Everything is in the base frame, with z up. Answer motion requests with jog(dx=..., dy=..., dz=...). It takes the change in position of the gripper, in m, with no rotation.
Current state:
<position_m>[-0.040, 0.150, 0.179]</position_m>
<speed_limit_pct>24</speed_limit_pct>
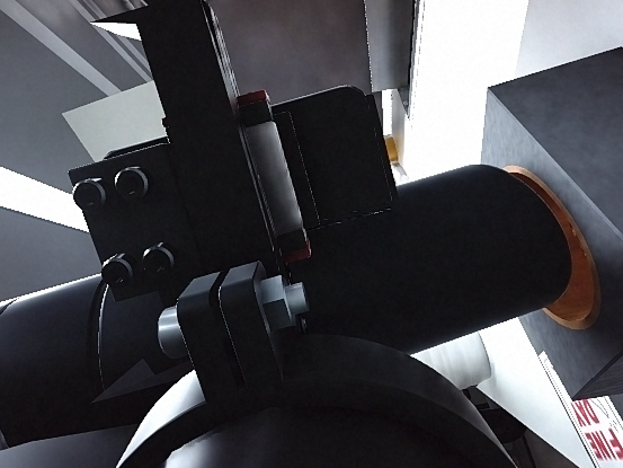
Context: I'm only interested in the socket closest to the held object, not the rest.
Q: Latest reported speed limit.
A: 24%
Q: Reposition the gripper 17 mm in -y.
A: jog(dx=0.000, dy=-0.017, dz=0.000)
